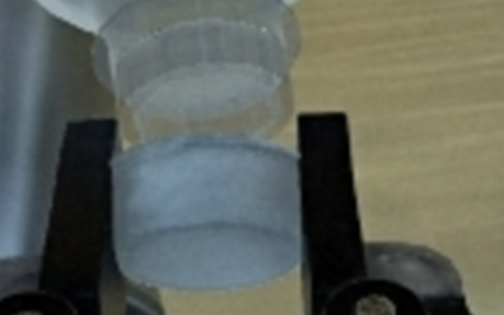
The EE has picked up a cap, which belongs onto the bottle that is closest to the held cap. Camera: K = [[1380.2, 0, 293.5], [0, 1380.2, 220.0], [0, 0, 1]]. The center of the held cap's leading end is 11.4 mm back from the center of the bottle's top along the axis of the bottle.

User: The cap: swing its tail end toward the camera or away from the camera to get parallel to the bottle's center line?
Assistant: toward
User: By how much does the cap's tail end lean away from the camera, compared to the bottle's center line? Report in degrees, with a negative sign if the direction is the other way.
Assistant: 6
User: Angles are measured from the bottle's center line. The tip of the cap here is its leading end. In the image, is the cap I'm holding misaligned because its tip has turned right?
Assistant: Yes
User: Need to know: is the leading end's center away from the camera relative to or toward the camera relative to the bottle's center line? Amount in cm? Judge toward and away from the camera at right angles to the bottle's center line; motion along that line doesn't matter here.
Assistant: 0.25 cm toward
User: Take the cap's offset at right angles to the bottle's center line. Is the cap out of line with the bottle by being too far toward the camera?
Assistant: Yes
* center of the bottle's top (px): (208, 116)
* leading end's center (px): (206, 177)
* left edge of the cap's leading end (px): (101, 182)
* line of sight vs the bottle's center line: 57 deg
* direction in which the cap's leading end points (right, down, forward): [-0.05, -0.92, 0.38]
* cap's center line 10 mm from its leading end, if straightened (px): (216, 241)
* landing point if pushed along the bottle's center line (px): (196, 108)
